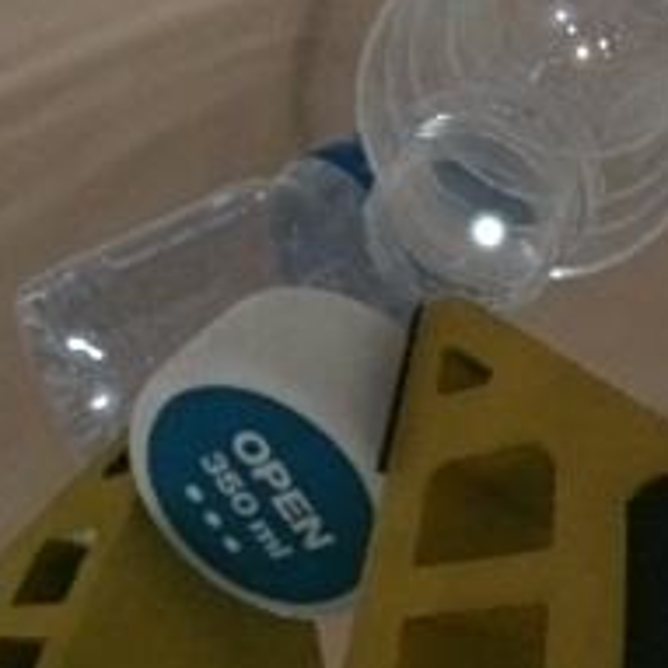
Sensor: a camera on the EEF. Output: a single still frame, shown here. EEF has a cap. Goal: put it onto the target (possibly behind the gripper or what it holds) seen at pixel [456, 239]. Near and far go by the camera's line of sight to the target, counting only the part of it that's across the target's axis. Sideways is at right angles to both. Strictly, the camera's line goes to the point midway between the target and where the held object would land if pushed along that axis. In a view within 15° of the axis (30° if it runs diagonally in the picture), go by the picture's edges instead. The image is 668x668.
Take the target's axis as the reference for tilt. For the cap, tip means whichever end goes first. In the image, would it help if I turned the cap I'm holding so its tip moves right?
No

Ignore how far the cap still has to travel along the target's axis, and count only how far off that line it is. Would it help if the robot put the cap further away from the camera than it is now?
No

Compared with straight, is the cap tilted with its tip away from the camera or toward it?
It's tilted with its tip away from the camera.

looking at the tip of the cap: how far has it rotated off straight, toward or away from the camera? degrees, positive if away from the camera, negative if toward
+6.6°

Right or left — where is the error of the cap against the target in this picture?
Left
